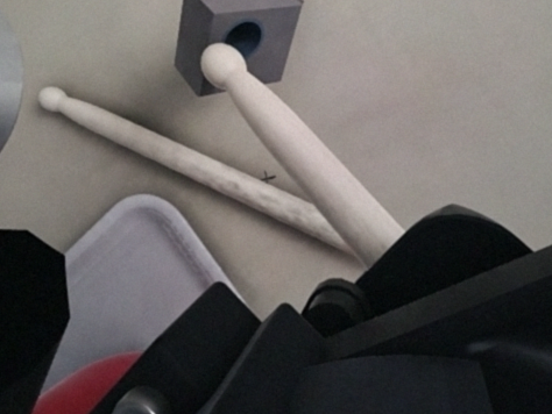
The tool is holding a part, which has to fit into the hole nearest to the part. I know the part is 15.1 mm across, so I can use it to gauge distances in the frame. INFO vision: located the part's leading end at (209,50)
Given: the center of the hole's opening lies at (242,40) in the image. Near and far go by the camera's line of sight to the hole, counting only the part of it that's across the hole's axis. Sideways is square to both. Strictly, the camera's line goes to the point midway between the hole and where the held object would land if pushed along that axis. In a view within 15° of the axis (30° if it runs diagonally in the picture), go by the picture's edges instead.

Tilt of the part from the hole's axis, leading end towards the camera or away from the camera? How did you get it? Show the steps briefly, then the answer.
Leading end at (209,50)
50 mm back along its center line: (290,142)
If it were straight, that would be at (283,135)
The difference has a component of 10.9 px away from the camera
At about 1.75 px/mm, that's 10.9 / 1.75 = 6.2 mm
Its rear end leans asin(6.2 / 50) = 7° that way, so its leading end points towards the camera
So: Towards
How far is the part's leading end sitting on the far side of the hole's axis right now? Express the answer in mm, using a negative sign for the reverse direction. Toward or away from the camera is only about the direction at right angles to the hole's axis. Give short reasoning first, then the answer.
Leading end at (209,50), hole at (242,40)
Gap along the axis ≈ 2.9 mm
Pushed straight in, it lands at (206,46)
Its miss has a component of 20.6 px towards the camera
Scale that way ≈ 1.86 px/mm
Offset = 20.6 / 1.86 = 11.1 mm
So: -11.1
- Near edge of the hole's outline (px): (232,28)
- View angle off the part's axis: 51°
